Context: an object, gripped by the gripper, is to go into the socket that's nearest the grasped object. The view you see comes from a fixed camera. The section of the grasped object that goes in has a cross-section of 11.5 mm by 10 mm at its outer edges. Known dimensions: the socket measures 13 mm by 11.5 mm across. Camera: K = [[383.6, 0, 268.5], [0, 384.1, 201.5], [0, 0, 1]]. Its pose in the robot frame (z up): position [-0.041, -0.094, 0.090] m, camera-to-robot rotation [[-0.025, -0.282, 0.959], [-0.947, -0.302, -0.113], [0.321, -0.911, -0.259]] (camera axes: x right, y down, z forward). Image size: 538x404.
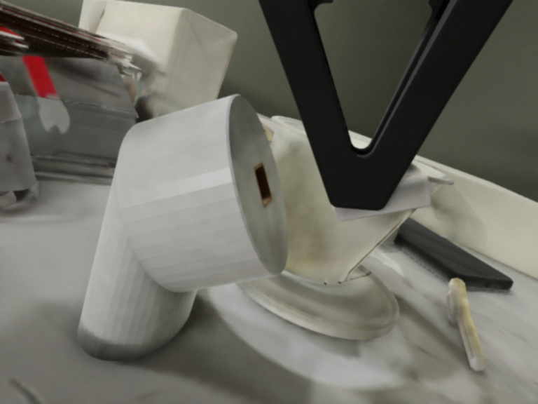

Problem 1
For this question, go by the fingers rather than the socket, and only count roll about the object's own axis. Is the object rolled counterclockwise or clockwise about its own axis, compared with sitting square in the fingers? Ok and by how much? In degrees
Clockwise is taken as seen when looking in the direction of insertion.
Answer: counterclockwise, 11°
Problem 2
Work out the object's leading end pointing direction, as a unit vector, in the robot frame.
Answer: [0.18, 0.81, -0.55]
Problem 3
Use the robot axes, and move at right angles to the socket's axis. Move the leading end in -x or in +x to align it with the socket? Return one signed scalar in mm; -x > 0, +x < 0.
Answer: -9
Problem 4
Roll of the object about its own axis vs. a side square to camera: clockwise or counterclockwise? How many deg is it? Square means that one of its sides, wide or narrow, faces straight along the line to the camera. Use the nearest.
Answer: counterclockwise, 24°
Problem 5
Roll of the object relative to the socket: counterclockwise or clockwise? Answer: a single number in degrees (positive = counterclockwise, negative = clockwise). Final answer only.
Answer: +13
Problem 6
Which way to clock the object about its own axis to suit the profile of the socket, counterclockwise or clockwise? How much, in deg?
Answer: clockwise, 13°
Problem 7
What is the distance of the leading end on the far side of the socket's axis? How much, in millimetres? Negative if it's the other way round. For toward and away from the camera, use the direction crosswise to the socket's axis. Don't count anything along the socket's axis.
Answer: -6
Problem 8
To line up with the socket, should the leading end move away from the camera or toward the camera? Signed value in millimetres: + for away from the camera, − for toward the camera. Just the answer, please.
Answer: +6
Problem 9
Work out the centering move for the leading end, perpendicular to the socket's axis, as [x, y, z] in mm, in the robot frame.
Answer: [8.6, 3.0, 7.3]
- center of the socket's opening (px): [263, 184]
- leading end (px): [330, 201]
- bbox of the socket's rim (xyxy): [254, 164, 271, 205]
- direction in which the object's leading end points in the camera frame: [-0.95, 0.21, 0.22]
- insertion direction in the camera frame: [-0.95, 0.21, 0.23]
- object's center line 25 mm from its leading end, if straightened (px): [416, 183]
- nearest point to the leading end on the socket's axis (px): [324, 170]
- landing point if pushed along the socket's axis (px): [265, 215]
